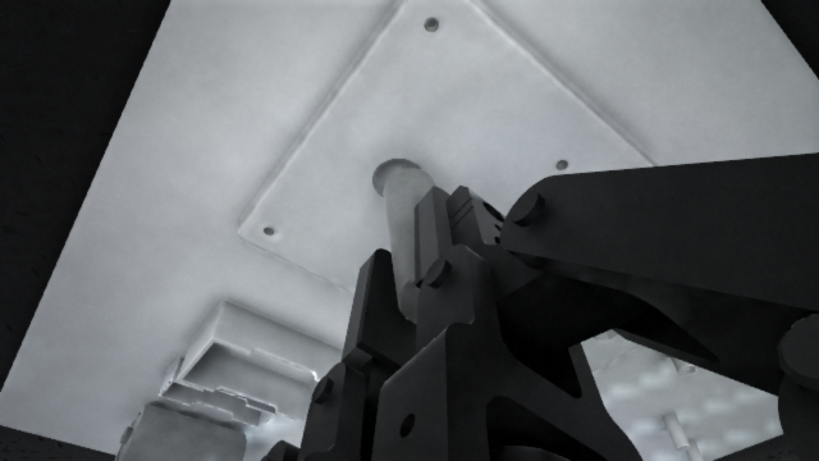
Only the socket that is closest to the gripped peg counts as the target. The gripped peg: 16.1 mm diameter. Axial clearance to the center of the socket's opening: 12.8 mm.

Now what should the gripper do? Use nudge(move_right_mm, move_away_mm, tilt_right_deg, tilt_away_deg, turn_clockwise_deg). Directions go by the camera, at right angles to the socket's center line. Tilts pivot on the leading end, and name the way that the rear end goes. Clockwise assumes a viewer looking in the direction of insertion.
nudge(-3.4, 5.3, -6, 8, 0)
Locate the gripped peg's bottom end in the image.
[409, 191]
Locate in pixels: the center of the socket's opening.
[398, 181]
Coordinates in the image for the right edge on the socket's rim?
[425, 181]
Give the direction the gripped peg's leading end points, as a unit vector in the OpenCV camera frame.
[-0.11, -0.55, 0.83]
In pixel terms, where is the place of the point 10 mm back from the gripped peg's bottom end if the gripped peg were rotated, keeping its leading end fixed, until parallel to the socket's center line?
[410, 212]
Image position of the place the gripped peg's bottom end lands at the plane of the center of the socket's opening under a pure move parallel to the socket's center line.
[409, 167]
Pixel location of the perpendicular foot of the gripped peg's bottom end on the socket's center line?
[398, 205]
